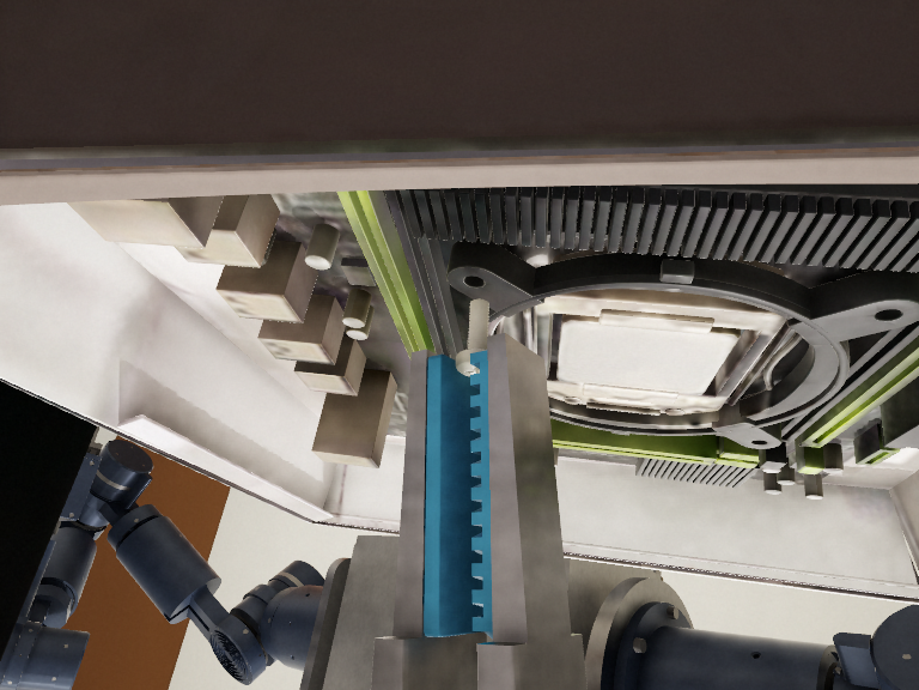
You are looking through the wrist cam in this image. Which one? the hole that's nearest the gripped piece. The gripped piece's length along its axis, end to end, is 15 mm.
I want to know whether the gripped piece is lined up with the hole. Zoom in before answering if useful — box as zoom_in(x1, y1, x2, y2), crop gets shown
zoom_in(420, 220, 570, 370)
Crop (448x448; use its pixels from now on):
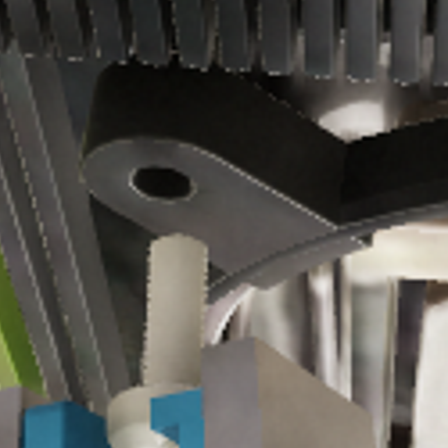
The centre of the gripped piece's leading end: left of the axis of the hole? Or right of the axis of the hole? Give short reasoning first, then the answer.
Leading end at (178, 244), hole at (161, 184)
Gap along the axis ≈ 5.5 mm
Pushed straight in, it lands at (190, 174)
Its miss has a component of 26.7 px right
Scale that way ≈ 14.5 px/mm
Offset = 26.7 / 14.5 = 1.8 mm
Final answer: Right
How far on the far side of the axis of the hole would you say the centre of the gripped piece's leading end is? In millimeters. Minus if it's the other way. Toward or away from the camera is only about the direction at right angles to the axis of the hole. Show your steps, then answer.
Leading end at (178, 244), hole at (161, 184)
Gap along the axis ≈ 5.5 mm
Pushed straight in, it lands at (190, 174)
Its miss has a component of 14.6 px closer to the camera
Scale that way ≈ 7.45 px/mm
Offset = 14.6 / 7.45 = 2.0 mm
Final answer: -2.0
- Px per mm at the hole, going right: 14.4
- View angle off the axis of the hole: 59 deg
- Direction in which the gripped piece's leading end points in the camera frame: [0.05, -0.91, 0.42]
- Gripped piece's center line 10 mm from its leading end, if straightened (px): (156, 377)
